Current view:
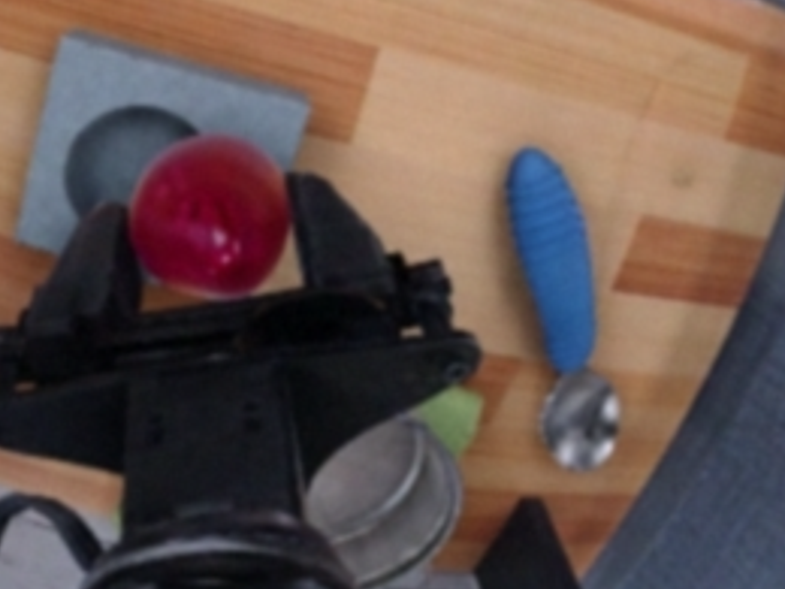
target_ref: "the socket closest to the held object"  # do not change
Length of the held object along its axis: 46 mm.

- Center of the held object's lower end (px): [212, 208]
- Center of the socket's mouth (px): [139, 180]
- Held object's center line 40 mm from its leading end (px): [206, 255]
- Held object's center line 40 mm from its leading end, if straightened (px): [204, 272]
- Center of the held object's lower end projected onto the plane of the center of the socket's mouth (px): [212, 201]

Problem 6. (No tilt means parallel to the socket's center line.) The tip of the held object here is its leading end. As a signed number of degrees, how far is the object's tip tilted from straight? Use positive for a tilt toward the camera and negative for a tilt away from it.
-6°

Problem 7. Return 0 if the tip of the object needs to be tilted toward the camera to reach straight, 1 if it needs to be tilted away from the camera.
0
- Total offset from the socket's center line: 21.1 mm
